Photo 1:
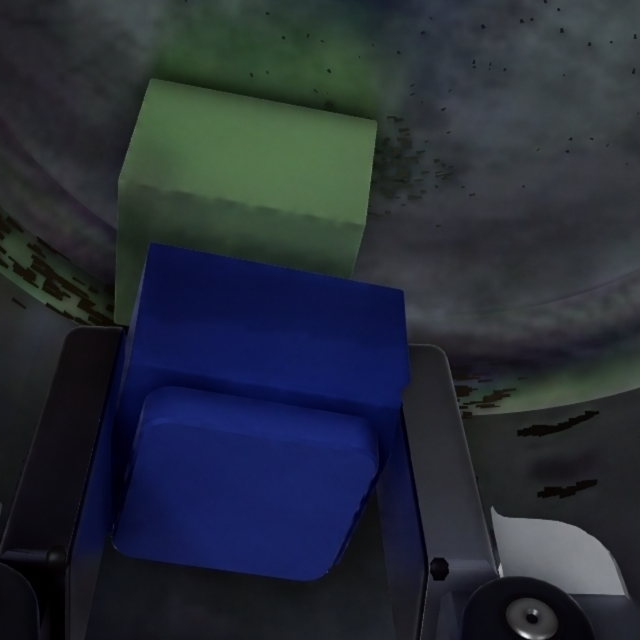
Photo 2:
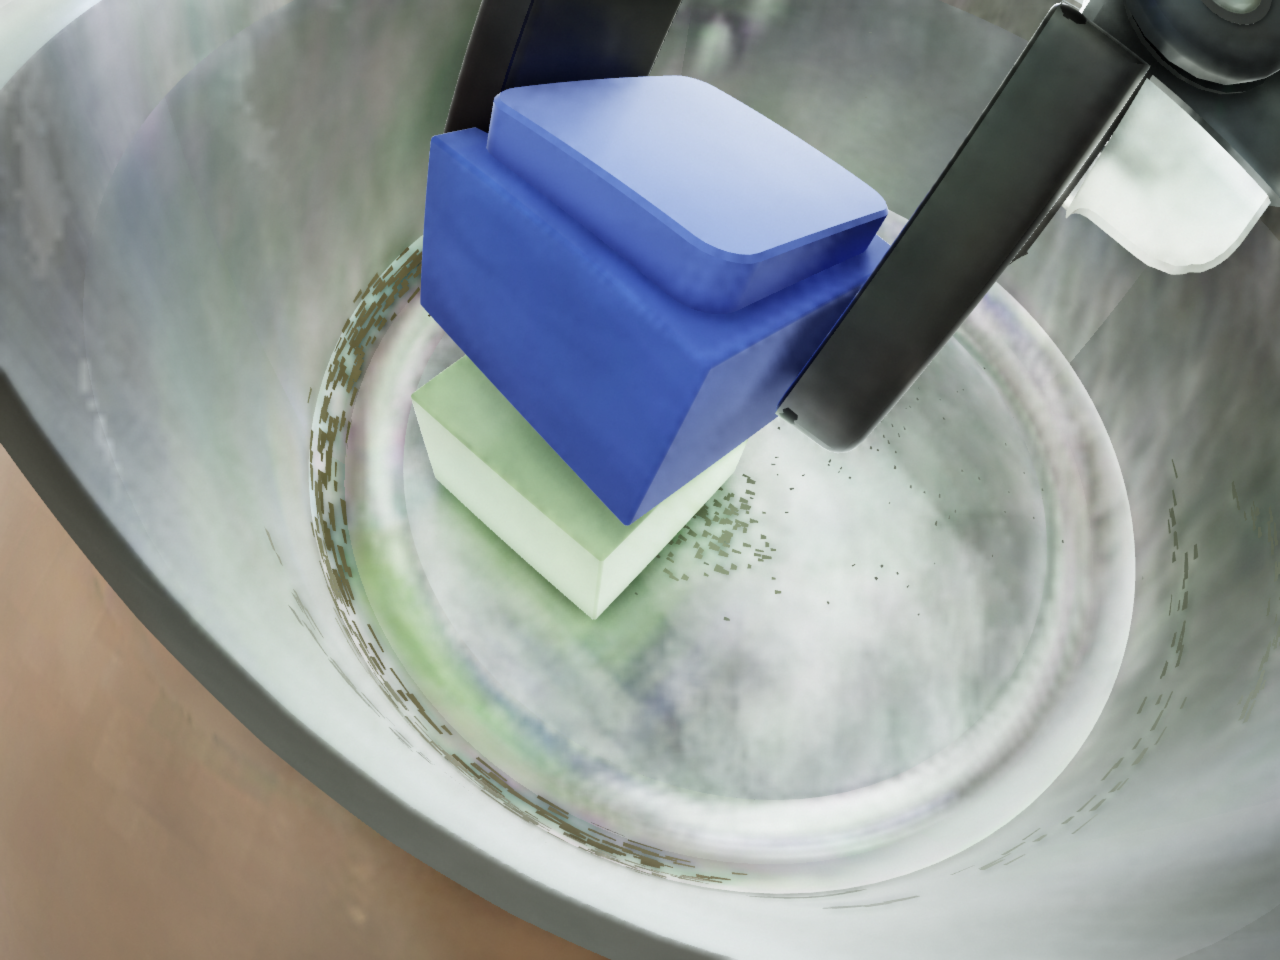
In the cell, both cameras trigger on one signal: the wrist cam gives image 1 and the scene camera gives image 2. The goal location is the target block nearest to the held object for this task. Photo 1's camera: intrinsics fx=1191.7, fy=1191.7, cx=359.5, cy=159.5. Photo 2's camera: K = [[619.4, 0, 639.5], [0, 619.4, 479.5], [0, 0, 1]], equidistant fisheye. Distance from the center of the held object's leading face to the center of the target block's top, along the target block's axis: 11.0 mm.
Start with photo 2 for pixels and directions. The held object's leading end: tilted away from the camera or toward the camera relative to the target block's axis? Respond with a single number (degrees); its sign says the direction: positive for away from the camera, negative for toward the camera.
-3
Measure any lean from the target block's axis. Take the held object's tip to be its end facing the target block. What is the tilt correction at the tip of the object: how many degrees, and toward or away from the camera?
3° away from the camera
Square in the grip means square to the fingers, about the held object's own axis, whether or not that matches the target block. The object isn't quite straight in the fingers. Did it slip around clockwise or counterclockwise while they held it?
It slipped around clockwise, 10 degrees.
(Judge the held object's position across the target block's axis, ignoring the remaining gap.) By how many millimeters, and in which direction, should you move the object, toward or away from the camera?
2.4 mm away from the camera
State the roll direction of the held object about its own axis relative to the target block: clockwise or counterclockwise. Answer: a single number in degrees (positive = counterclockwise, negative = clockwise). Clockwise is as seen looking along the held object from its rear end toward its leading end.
-6
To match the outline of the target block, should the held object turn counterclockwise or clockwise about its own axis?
Counterclockwise
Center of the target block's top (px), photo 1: [231, 278]
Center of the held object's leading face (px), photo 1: [251, 350]
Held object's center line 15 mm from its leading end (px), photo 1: [244, 445]
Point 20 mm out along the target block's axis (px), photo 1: [204, 405]
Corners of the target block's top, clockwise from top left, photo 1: [116, 178], [367, 223], [329, 364], [111, 326]
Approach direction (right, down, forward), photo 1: [0.09, -0.71, 0.70]
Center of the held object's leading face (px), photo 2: [630, 342]
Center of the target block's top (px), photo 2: [592, 389]
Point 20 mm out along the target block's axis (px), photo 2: [604, 256]
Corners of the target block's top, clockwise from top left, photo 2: [406, 391], [587, 271], [771, 392], [601, 562]
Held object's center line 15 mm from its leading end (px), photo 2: [674, 224]
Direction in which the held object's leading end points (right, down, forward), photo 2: [-0.27, 0.55, 0.79]
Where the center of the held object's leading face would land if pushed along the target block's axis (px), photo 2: [620, 408]
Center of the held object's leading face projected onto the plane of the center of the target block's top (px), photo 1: [263, 283]
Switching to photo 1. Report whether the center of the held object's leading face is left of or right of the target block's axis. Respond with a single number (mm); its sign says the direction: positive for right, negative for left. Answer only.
4.4
